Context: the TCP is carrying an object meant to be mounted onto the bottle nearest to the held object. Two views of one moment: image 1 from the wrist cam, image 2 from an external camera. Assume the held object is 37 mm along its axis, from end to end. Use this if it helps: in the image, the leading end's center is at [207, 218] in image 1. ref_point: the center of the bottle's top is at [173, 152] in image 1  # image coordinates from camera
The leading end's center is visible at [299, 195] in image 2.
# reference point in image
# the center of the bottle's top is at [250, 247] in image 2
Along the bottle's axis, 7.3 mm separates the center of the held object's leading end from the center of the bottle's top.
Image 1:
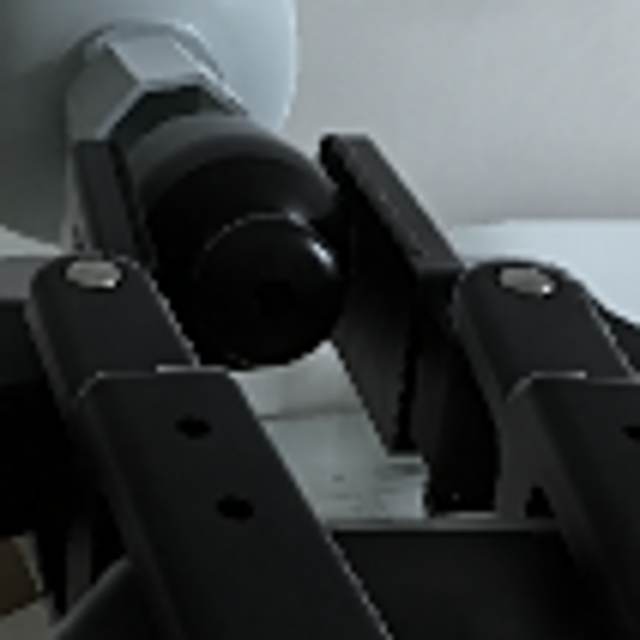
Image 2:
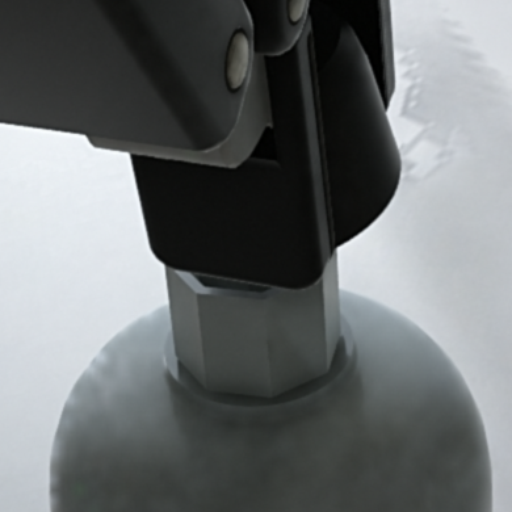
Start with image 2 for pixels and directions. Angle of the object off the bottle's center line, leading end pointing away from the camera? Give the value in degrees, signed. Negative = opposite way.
3

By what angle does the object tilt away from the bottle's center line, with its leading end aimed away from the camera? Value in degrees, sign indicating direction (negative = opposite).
3

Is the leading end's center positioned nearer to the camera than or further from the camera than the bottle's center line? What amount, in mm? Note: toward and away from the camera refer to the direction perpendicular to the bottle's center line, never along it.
0 mm

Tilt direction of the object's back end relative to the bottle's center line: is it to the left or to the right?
Left
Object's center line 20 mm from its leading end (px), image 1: [240, 257]
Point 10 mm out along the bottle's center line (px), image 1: [197, 183]
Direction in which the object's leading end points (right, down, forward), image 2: [0.33, 0.74, 0.59]
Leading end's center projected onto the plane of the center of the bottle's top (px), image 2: [302, 242]
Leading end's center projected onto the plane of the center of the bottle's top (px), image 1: [189, 194]

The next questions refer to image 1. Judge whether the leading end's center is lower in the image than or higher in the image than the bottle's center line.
Lower

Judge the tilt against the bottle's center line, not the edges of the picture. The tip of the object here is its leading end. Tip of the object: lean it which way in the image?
Left
